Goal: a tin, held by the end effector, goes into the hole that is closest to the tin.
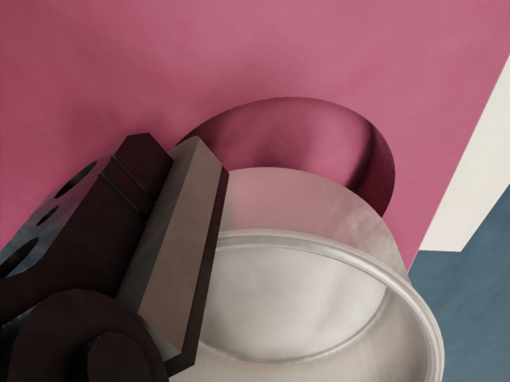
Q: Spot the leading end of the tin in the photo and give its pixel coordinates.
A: [268, 276]
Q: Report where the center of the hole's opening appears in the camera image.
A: [275, 204]
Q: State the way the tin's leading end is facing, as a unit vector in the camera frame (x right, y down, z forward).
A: [0.06, -0.51, 0.86]
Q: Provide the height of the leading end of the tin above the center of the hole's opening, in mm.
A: 15.0
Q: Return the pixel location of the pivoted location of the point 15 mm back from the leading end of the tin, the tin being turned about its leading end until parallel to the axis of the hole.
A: [284, 351]
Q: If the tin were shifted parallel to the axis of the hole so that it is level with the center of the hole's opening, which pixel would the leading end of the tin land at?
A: [256, 219]
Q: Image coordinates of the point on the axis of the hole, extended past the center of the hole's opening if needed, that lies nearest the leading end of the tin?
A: [290, 261]
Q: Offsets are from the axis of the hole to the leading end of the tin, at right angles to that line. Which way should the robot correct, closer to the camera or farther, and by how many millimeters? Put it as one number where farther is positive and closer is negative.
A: -3.0 mm
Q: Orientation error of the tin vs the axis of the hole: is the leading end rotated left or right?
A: Right
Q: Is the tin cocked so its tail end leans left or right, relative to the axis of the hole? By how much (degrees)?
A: 9° left
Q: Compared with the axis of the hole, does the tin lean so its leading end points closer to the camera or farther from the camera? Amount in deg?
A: 13° farther
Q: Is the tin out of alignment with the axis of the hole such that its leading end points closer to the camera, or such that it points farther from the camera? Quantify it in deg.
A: 13° farther
